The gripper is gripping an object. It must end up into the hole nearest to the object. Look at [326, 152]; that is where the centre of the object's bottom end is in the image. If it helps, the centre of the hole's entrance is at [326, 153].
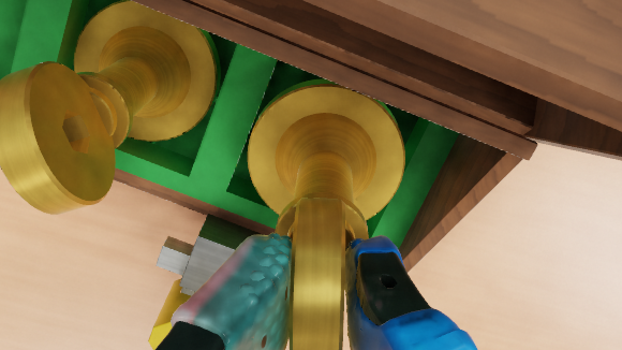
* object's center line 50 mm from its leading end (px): [320, 253]
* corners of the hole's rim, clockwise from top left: [280, 49], [435, 111], [367, 246], [225, 191]
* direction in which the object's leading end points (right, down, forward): [0.07, -0.34, 0.94]
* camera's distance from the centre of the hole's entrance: 15.9 cm
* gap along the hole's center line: 4.2 mm
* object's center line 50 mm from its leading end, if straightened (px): [321, 250]
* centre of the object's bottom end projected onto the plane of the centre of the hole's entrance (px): [326, 146]
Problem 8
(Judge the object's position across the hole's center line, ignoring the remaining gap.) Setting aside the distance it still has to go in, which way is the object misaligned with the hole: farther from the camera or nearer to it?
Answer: Nearer
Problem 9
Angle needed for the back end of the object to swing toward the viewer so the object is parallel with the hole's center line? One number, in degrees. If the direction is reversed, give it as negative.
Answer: +1
